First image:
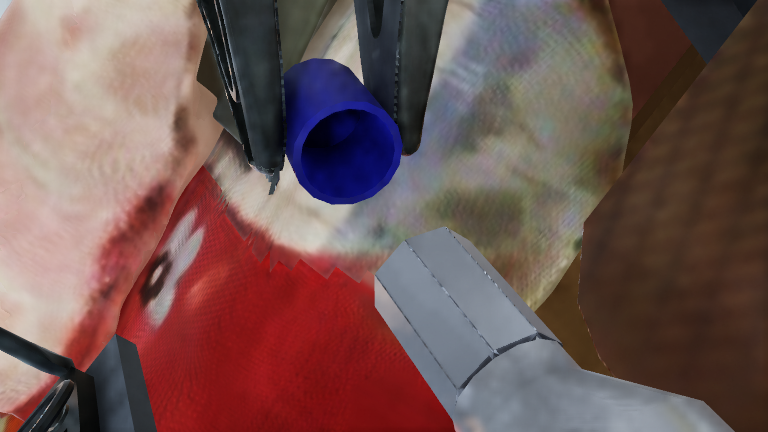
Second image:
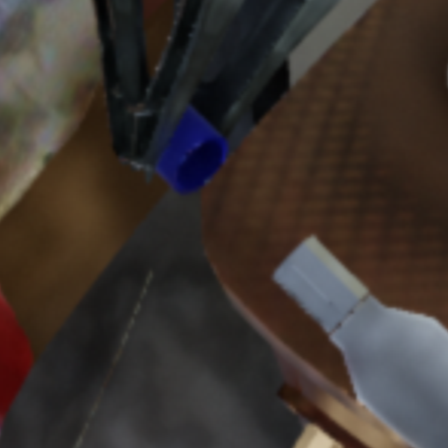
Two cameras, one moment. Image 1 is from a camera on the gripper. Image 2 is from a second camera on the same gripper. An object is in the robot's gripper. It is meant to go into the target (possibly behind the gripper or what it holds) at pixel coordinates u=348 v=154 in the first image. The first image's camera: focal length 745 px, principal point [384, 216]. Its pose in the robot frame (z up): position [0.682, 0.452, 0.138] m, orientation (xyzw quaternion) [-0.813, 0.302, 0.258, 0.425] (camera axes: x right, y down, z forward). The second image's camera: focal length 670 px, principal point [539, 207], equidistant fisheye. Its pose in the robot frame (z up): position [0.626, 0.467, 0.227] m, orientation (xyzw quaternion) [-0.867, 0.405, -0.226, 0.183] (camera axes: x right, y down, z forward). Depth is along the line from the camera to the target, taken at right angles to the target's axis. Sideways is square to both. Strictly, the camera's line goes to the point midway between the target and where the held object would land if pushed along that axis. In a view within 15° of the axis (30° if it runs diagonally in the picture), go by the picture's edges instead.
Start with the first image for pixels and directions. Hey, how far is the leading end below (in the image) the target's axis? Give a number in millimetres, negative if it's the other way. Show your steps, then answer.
Leading end at [422, 273], target at [348, 154]
Gap along the axis ≈ 34.2 mm
Pushed straight in, it lands at [348, 156]
Its miss has a component of 1.6 px toward the bottom of the picture
Scale that way ≈ 5.75 px/mm
Offset = 1.6 / 5.75 = 0.3 mm
=> +0.3

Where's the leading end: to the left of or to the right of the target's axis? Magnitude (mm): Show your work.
Leading end at [422, 273], target at [348, 154]
Gap along the axis ≈ 34.2 mm
Pushed straight in, it lands at [348, 156]
Its miss has a component of 0.7 px right
Scale that way ≈ 6.18 px/mm
Offset = 0.7 / 6.18 = 0.1 mm
=> Right, 0.1 mm

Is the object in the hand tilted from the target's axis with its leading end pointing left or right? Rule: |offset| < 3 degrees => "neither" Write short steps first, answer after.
Leading end at [422, 273]
20 mm back along its center line: [519, 395]
If it were straight, that would be at [492, 384]
The difference has a component of 32.5 px right
At about 9.41 px/mm, that's 32.5 / 9.41 = 3.5 mm
Its back end leans asin(3.5 / 20) = 10° that way, so its leading end points left
=> Left

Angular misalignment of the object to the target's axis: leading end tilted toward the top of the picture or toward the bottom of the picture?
Up
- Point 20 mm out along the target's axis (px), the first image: [386, 215]
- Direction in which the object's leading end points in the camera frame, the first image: [-0.45, -0.56, 0.69]
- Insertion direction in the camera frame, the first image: [-0.30, -0.48, 0.83]
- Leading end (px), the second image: [292, 256]
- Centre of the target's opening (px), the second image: [200, 165]
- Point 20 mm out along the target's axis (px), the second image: [251, 216]
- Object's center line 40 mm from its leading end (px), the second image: [418, 377]
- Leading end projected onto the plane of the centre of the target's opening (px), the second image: [200, 166]

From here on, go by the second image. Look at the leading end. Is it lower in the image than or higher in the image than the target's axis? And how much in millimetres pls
Lower, 0.2 mm
